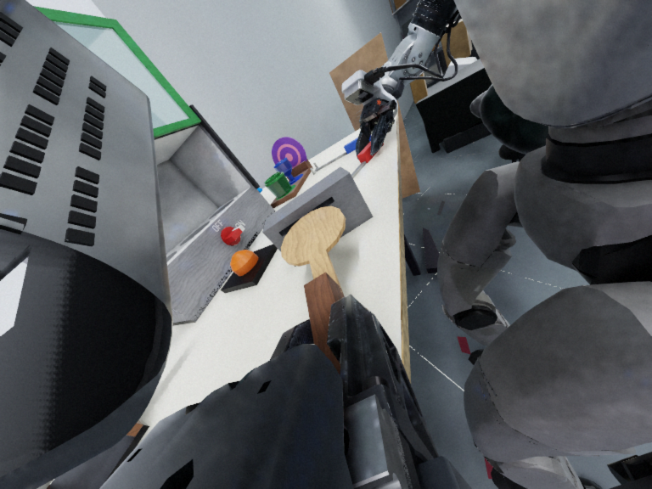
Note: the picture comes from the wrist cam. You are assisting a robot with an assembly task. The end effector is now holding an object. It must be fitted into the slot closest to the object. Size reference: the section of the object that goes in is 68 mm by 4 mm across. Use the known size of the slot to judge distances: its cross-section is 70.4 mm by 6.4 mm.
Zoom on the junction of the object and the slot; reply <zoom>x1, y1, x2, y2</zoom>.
<zoom>210, 150, 390, 330</zoom>
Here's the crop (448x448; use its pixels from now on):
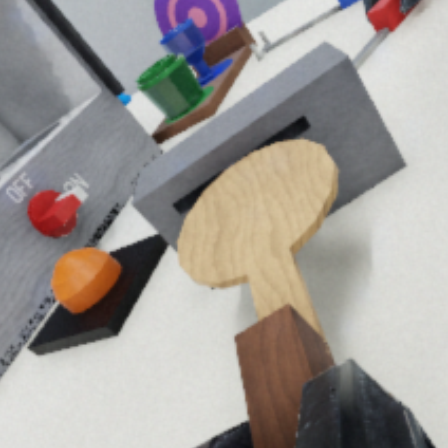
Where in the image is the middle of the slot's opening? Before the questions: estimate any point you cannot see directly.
(240, 166)
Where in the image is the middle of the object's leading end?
(240, 165)
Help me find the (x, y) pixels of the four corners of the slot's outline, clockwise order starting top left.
(171, 204), (303, 114), (311, 126), (180, 215)
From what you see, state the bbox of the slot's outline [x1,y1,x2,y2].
[171, 114, 311, 215]
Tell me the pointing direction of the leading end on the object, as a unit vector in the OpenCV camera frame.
[-0.22, -0.58, 0.78]
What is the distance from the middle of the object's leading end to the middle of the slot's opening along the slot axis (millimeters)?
4.7 mm
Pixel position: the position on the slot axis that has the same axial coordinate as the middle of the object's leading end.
(241, 170)
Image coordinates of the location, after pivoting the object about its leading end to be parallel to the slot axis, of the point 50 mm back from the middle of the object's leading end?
(252, 218)
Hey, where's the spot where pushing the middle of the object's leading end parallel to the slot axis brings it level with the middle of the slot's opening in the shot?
(239, 161)
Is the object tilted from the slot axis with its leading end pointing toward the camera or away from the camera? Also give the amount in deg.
toward, 7°
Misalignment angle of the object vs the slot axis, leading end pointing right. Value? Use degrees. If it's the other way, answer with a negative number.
-2
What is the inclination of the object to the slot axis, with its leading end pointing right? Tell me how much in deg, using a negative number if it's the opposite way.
-2
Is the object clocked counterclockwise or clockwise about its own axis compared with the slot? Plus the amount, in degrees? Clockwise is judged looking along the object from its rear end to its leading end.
counterclockwise, 1°
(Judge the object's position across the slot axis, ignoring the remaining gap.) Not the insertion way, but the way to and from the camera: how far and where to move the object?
2.5 mm farther from the camera
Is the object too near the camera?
Yes
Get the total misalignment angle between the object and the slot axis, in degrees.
8°
